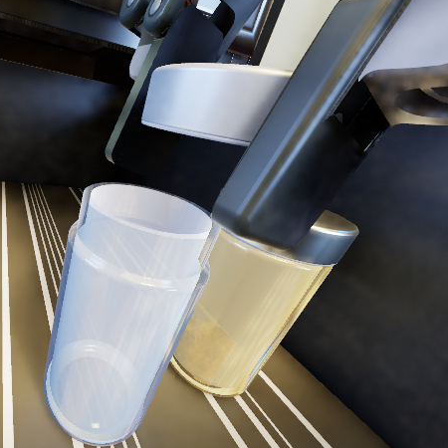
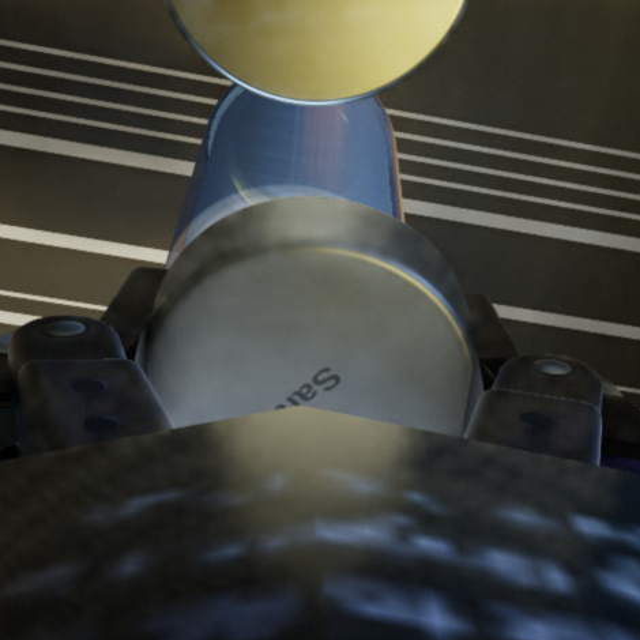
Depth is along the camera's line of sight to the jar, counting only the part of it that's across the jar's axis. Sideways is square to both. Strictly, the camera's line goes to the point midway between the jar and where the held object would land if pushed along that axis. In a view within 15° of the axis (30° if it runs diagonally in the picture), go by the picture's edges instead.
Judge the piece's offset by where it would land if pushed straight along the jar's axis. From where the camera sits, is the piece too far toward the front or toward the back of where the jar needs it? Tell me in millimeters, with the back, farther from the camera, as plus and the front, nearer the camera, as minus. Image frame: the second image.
-14 mm

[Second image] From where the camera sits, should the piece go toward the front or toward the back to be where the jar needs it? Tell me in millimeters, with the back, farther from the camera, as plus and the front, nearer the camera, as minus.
+14 mm

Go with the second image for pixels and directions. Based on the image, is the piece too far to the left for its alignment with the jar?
No
